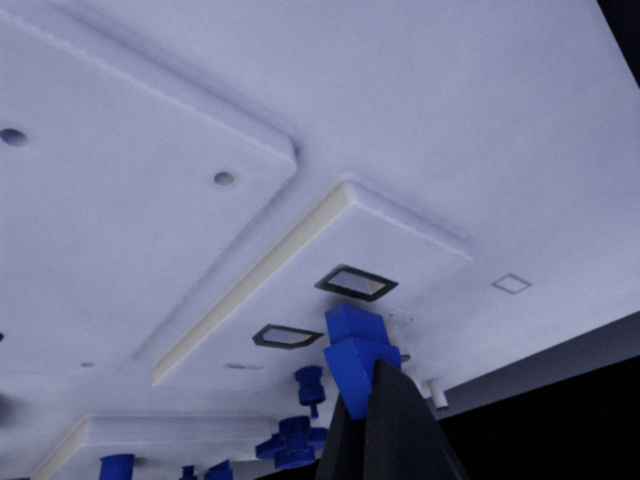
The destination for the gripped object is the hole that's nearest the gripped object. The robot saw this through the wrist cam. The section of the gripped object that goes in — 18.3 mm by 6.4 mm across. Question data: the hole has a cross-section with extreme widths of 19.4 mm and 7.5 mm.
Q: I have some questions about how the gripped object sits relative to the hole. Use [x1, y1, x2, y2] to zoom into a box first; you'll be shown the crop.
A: [220, 200, 430, 410]
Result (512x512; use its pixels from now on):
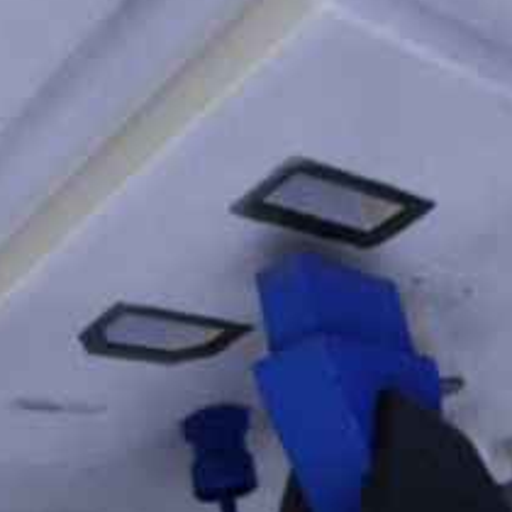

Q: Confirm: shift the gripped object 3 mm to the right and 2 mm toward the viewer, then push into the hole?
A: Not yet. Swing the gripped object's back end 3.3 deg toward the viewer, pivoting on its leading end. Turn it 6.7 deg anticlockwise, as seen from its back end. Then make that move, and guide it straight in.

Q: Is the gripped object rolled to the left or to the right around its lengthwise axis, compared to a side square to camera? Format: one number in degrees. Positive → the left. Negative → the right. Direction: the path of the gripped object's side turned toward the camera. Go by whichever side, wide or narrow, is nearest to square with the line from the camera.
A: 33.6

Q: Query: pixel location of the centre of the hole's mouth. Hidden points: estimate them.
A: [336, 207]

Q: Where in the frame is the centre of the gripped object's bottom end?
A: [328, 278]

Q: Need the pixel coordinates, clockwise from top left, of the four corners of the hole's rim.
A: [254, 205], [298, 171], [413, 209], [370, 238]

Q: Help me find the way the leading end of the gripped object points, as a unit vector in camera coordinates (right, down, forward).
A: [-0.17, -0.81, 0.56]

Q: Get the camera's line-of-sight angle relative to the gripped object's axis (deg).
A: 68.6 deg

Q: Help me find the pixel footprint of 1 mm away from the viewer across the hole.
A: 4.1

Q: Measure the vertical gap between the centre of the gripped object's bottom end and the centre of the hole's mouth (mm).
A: 8 mm

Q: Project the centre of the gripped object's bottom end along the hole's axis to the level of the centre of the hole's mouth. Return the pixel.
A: [313, 220]

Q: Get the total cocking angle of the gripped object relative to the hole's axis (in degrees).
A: 3.4 deg
